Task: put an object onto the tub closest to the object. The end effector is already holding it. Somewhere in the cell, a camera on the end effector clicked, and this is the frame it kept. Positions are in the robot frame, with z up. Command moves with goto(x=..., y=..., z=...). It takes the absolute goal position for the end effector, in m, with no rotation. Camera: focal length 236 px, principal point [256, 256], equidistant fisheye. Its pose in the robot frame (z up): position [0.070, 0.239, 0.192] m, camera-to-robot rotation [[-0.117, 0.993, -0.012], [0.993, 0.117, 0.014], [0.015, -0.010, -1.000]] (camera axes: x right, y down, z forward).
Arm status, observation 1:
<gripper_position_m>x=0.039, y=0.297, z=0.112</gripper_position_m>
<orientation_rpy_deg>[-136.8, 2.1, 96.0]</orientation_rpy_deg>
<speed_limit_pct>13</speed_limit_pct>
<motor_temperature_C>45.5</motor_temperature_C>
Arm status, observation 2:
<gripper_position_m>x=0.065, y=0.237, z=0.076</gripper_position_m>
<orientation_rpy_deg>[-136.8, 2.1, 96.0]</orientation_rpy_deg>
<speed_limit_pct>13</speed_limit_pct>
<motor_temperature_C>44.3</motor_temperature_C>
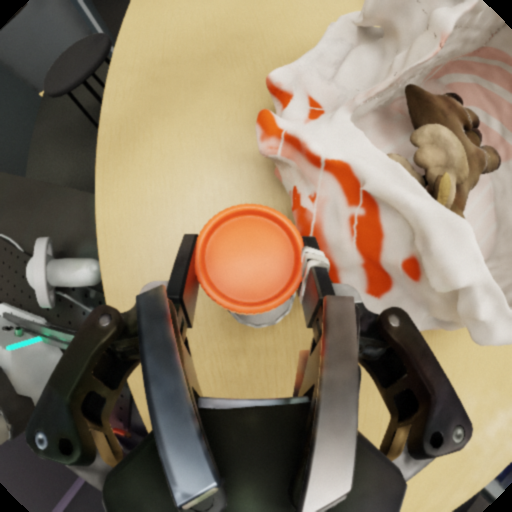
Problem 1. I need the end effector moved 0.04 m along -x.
goto(x=0.025, y=0.237, z=0.076)
